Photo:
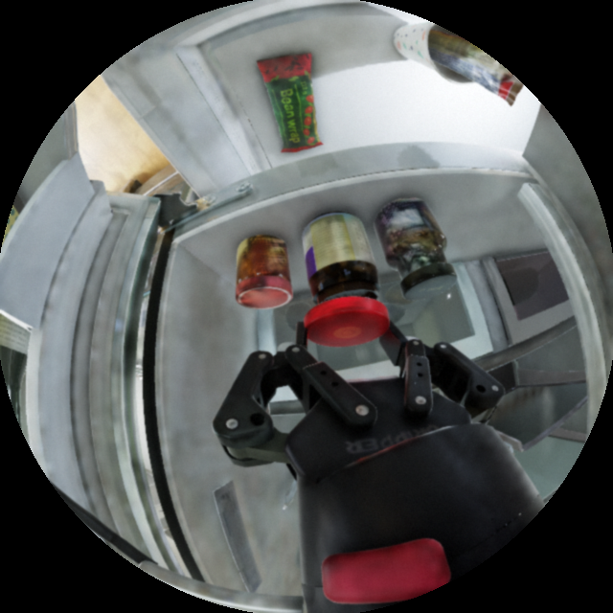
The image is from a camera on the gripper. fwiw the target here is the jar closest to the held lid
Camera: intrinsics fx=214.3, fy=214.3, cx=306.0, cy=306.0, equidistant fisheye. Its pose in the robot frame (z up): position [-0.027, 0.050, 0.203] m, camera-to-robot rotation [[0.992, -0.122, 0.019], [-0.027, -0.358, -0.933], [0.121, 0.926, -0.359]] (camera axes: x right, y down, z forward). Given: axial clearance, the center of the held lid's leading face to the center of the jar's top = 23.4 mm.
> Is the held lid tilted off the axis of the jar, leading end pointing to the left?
No

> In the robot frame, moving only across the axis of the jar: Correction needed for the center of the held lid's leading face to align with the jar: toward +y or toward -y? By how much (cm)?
Unclear from this view: probably between 3.50 cm -y and 2.50 cm -y. A closer look or another angle would help.

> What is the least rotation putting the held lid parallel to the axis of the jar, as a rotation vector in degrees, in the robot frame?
[10, 6, 0]

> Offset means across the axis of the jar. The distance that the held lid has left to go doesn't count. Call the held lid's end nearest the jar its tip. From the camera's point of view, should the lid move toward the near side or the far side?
Toward the far side.

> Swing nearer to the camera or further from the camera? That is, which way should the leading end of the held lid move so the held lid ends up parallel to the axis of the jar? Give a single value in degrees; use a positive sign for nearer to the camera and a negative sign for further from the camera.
11

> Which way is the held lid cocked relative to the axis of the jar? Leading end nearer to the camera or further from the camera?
Further

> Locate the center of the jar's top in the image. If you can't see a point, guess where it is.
(348, 303)

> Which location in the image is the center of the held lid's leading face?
(346, 319)

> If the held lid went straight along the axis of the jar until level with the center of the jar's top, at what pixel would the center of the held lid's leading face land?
(340, 291)

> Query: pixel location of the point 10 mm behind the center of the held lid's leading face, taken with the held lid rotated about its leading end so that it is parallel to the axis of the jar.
(348, 332)
